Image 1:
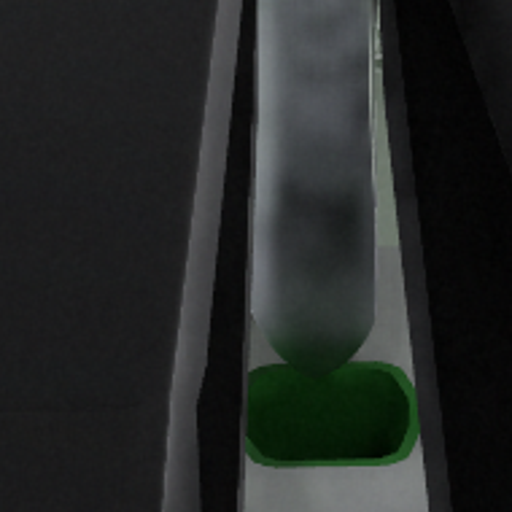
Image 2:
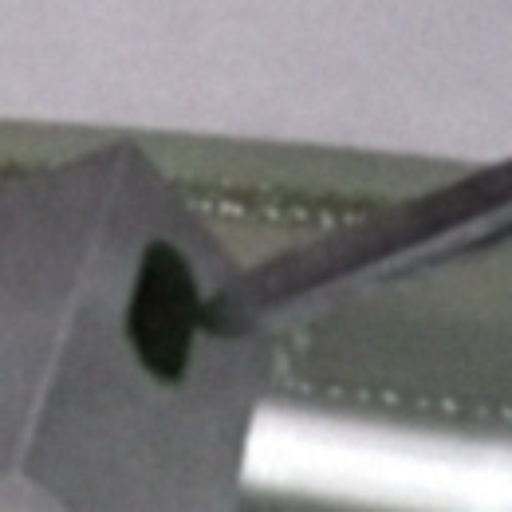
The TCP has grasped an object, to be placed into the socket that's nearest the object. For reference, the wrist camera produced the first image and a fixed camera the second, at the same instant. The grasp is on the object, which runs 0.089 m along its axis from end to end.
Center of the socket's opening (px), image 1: [324, 413]
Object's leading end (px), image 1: [313, 367]
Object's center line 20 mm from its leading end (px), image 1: [314, 164]
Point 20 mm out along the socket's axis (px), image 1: [327, 191]
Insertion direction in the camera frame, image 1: [0.01, 0.81, 0.59]
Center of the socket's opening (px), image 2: [164, 310]
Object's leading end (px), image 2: [199, 320]
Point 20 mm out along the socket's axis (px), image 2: [407, 237]
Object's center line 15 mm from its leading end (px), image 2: [367, 257]
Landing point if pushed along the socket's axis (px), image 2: [185, 324]
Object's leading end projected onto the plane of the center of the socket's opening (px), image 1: [313, 380]
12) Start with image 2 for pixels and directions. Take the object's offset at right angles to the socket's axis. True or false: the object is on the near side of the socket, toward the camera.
False
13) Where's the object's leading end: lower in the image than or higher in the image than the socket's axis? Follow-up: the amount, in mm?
1.5 mm lower
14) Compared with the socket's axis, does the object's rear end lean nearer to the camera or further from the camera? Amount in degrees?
2.9 degrees nearer
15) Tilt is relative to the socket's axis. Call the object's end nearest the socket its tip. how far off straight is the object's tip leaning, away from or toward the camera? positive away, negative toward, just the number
+2.9°
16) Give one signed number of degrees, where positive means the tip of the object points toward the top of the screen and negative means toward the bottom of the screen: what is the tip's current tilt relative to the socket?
-3.6
